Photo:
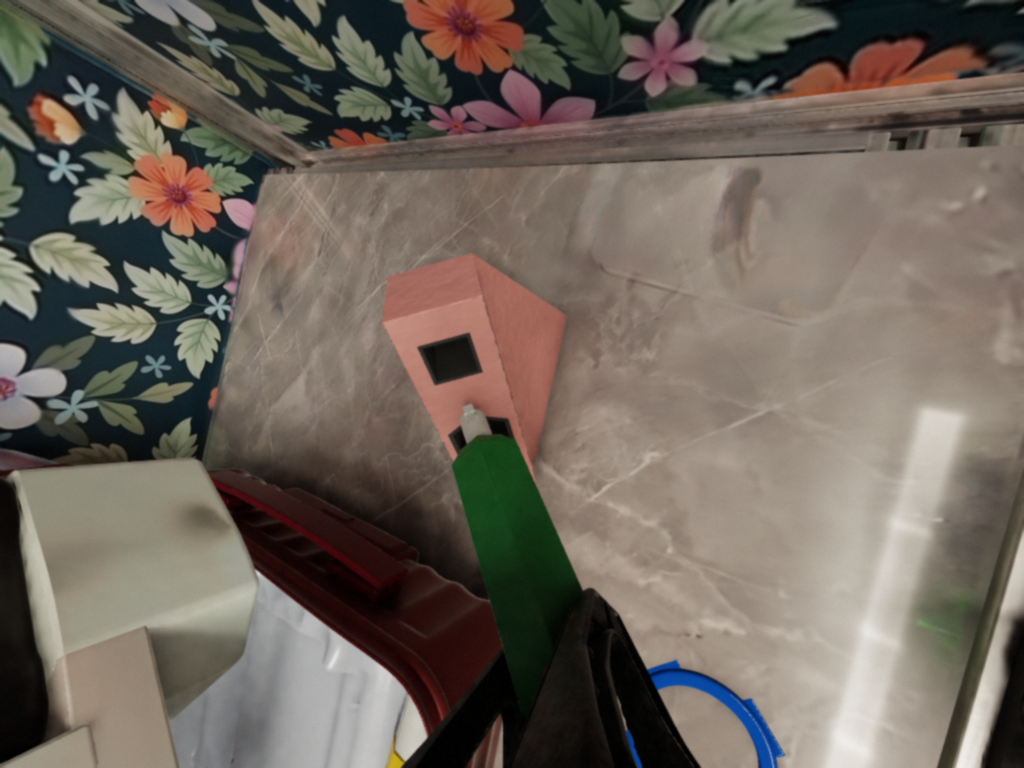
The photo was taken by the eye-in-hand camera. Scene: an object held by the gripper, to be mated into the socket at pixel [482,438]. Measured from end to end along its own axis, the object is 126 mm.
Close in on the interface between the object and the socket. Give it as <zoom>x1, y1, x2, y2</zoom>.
<zoom>270, 200, 770, 700</zoom>
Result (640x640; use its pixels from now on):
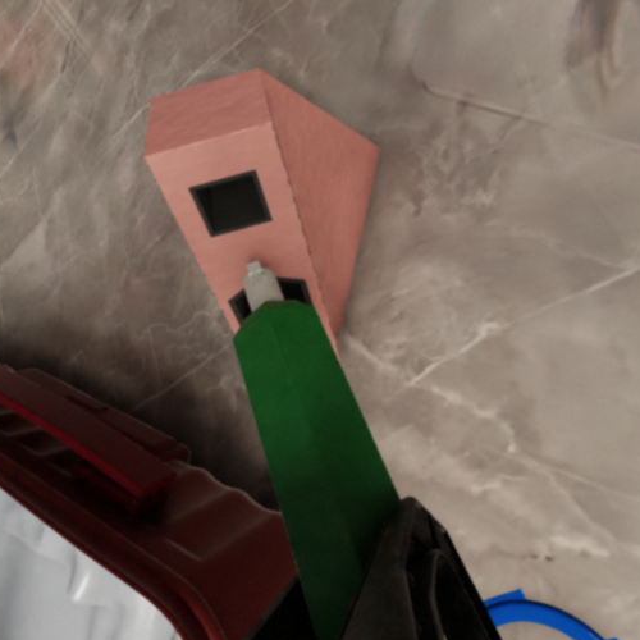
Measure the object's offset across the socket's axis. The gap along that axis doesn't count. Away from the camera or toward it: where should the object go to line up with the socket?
Away from it
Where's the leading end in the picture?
[258, 279]
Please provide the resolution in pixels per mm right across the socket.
2.4
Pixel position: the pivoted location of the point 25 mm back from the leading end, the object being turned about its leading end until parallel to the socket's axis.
[266, 333]
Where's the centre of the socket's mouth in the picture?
[272, 304]
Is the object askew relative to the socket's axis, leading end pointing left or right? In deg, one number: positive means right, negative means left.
-9
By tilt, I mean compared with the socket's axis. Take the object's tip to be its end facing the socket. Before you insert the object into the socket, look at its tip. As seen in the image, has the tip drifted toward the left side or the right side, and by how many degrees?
The left side, 9 degrees
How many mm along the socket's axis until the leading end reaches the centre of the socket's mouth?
11.7 mm
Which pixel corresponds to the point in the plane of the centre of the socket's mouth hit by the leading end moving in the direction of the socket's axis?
[255, 257]
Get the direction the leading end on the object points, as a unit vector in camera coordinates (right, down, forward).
[-0.33, -0.66, 0.68]
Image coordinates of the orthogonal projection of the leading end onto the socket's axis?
[275, 326]
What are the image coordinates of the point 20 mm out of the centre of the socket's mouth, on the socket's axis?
[278, 343]
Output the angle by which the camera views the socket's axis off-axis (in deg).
49
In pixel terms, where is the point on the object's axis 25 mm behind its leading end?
[278, 333]
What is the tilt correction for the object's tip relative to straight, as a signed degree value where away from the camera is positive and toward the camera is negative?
+3°
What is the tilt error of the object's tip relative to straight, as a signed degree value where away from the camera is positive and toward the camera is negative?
-3°
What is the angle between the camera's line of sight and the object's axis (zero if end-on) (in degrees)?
50
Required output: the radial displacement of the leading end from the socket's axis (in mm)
28.8
